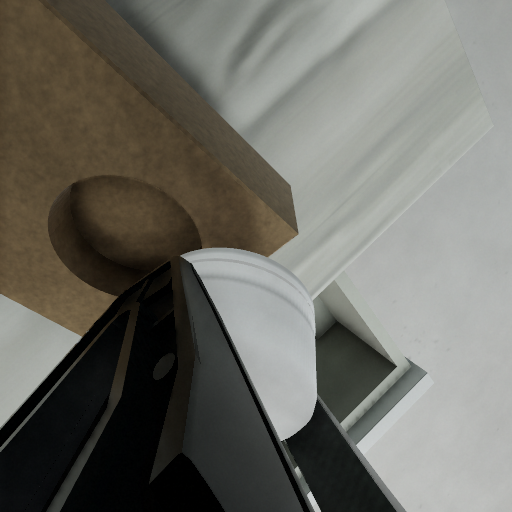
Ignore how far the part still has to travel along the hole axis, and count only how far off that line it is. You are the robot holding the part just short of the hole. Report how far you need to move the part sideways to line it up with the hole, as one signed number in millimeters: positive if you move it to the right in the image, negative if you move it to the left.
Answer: -25 mm
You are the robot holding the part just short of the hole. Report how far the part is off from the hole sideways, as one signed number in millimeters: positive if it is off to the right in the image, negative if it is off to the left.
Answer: +25 mm
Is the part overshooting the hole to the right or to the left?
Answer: right
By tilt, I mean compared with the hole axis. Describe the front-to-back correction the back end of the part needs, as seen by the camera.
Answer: Leaning toward the camera
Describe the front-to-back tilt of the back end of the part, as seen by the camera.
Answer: Leaning away from the camera
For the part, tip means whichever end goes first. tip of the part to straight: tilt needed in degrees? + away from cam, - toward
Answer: +5.6°
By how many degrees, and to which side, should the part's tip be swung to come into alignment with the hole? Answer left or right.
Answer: 4.6 degrees, left
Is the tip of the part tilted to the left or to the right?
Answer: The tip is tilted to the right.
